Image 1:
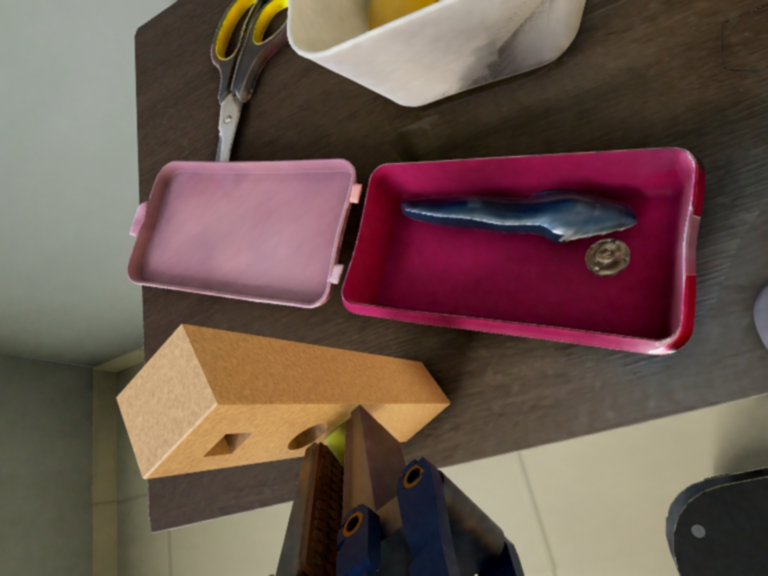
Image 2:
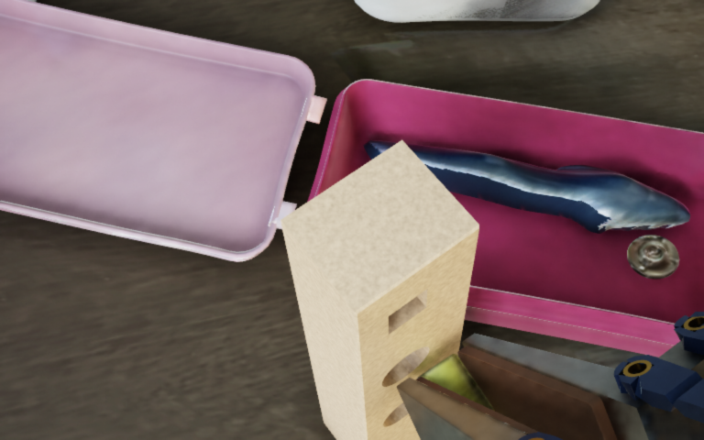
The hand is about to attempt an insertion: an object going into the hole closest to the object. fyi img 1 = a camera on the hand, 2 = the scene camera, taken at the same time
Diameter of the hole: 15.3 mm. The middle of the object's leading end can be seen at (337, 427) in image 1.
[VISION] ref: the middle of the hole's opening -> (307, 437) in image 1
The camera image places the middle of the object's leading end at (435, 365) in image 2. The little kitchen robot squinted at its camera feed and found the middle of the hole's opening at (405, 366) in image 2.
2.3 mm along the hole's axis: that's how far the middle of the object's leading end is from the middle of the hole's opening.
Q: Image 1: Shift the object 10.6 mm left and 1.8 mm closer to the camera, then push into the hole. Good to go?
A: No. Swing the object's tail end 6° left and 14° closer to the camera, pivoting on its leading end. Then make that move, and slide it straight in.
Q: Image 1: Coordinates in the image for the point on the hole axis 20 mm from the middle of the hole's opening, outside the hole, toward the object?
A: (334, 487)
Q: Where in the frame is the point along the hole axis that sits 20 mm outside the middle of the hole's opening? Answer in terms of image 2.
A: (455, 428)
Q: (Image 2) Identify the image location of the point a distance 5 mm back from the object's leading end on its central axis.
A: (445, 381)
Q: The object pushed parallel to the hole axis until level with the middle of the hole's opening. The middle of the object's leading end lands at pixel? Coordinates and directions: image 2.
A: (429, 358)
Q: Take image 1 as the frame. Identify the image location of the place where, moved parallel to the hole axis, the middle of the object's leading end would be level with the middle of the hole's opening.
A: (334, 422)
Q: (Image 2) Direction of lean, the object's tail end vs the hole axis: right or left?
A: left
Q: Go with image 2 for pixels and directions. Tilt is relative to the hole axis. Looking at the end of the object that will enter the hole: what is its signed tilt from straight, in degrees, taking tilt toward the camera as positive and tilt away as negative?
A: 15°
